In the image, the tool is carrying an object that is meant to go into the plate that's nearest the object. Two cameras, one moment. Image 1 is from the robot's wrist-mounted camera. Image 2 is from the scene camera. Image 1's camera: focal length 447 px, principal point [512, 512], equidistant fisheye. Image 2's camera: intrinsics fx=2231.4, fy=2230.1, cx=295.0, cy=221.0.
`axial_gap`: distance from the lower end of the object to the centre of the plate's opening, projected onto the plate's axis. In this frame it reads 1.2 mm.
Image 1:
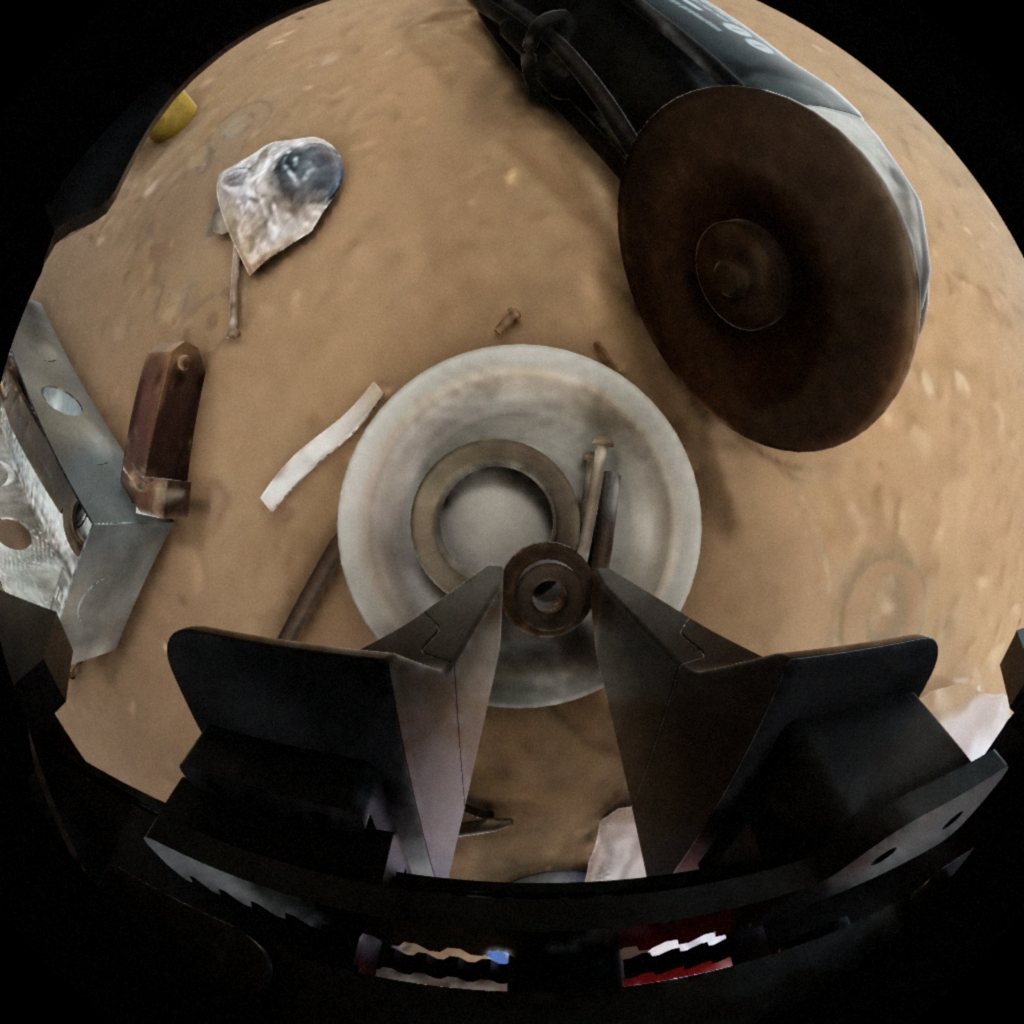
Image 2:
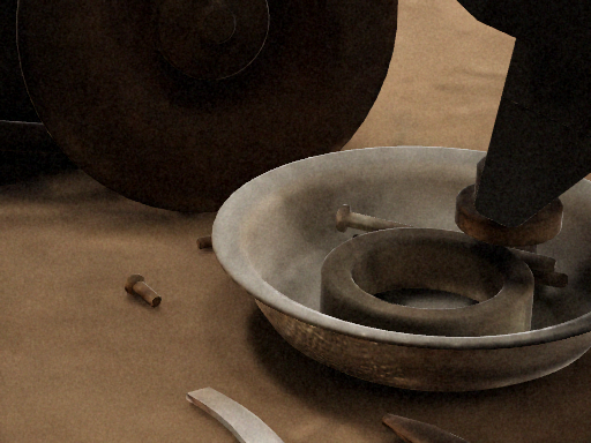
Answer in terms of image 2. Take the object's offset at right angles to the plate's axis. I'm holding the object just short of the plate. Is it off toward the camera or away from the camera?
It's off away from the camera.
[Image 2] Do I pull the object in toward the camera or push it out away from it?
Pull it in toward the camera, 6.0 mm.
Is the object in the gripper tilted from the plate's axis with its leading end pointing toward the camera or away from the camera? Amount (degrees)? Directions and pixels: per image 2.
0°
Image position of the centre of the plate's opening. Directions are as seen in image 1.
[520, 528]
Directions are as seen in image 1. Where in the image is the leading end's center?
[546, 587]
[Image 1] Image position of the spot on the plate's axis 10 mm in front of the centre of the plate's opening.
[520, 530]
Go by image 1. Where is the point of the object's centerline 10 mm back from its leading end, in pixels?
[548, 594]
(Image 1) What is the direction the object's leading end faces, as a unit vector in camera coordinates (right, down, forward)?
[0.01, -0.01, 1.00]
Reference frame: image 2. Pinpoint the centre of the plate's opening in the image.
[437, 234]
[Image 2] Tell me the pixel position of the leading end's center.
[507, 224]
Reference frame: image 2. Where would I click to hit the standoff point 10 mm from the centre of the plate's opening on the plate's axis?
[440, 195]
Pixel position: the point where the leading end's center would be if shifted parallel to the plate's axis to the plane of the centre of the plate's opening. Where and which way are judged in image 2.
[507, 228]
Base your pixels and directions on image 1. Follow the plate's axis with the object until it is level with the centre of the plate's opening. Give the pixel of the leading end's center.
[545, 586]
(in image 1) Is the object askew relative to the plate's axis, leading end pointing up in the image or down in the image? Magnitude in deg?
0°
